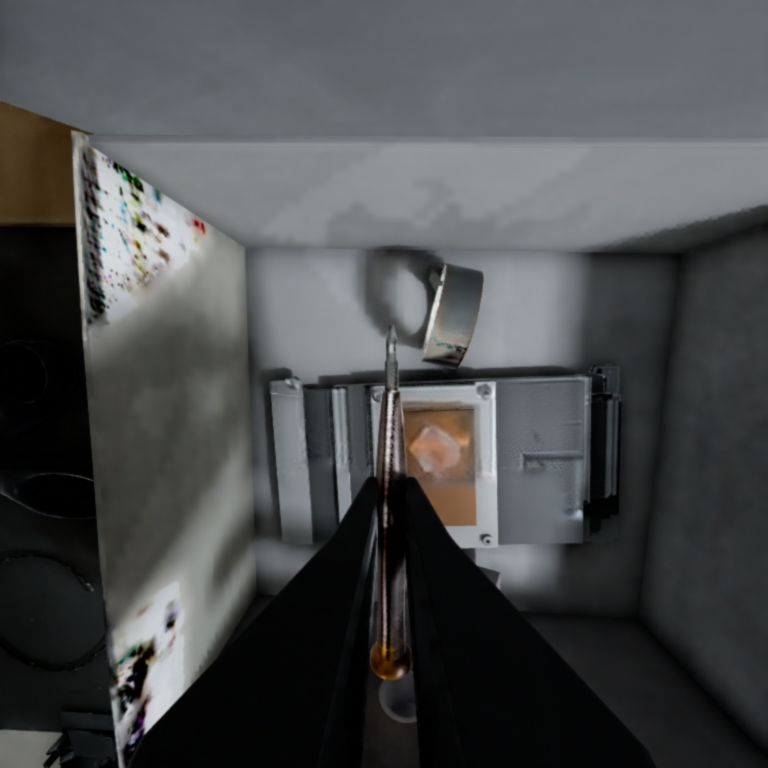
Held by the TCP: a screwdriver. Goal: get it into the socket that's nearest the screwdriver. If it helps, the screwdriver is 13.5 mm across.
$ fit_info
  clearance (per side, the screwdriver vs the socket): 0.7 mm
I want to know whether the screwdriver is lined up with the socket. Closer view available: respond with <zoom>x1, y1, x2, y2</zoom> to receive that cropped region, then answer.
<zoom>230, 418, 580, 768</zoom>
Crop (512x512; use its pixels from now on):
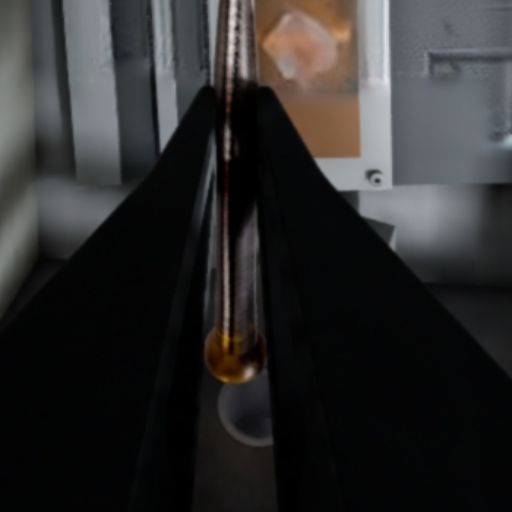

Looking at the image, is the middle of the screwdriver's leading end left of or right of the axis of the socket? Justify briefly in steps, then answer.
Leading end at (235, 360), socket at (257, 403)
Gap along the axis ≈ 15.2 mm
Pushed straight in, it lands at (235, 422)
Its miss has a component of 21.6 px left
Scale that way ≈ 4.42 px/mm
Offset = 21.6 / 4.42 = 4.9 mm
So: left

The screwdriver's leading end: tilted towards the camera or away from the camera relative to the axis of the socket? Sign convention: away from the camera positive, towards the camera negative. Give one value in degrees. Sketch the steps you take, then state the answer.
Leading end at (235, 360)
50 mm back along its center line: (235, 141)
If it were straight, that would be at (235, 141)
The difference has a component of 0.1 px away from the camera
At about 2.25 px/mm, that's 0.1 / 2.25 = 0.0 mm
Its rear end leans asin(0.0 / 50) = 0° that way
So: 0

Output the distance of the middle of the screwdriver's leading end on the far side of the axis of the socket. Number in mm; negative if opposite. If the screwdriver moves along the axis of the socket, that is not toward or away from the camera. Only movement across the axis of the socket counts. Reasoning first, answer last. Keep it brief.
Leading end at (235, 360), socket at (257, 403)
Gap along the axis ≈ 15.2 mm
Pushed straight in, it lands at (235, 422)
Its miss has a component of 19.6 px towards the camera
Scale that way ≈ 4.44 px/mm
Offset = 19.6 / 4.44 = 4.4 mm
So: -4.4

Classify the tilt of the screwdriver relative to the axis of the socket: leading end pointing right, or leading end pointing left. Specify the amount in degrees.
0°

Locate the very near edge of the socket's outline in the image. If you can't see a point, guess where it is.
(257, 438)

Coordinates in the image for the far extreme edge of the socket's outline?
(256, 373)

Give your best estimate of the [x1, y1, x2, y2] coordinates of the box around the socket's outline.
[224, 373, 290, 438]

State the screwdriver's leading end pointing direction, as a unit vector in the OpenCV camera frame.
[0.00, 1.00, 0.10]

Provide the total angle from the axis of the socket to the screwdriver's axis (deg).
0
